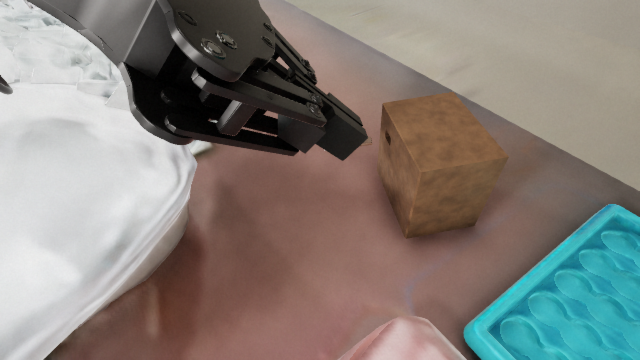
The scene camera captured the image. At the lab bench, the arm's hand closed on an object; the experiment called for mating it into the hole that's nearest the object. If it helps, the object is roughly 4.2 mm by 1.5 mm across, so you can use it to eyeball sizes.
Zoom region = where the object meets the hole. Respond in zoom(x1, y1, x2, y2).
zoom(330, 100, 430, 200)
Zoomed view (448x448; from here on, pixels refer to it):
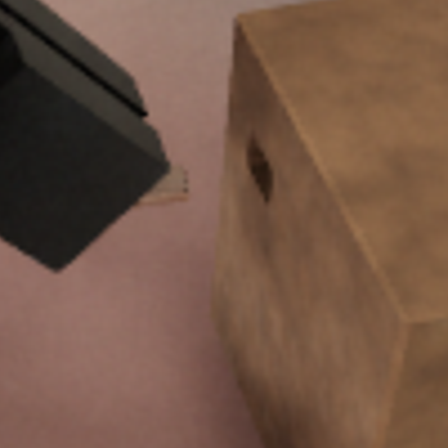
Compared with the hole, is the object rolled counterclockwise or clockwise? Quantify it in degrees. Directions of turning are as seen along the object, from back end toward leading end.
Can't tell exactly from this view: probably between 22° clockwise and 27° counterclockwise. A closer look or another angle would help.
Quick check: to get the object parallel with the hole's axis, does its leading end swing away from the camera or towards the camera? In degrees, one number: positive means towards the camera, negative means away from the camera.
-5
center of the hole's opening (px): [259, 168]
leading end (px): [186, 181]
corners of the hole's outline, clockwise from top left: [250, 128], [273, 173], [269, 208], [246, 163]
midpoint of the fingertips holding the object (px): [116, 193]
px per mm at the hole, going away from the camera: 3.0
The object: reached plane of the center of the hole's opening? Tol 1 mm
no
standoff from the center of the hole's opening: 7.5 mm
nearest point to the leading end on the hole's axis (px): [185, 180]
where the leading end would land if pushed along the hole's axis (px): [260, 169]
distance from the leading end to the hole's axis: 0.4 mm
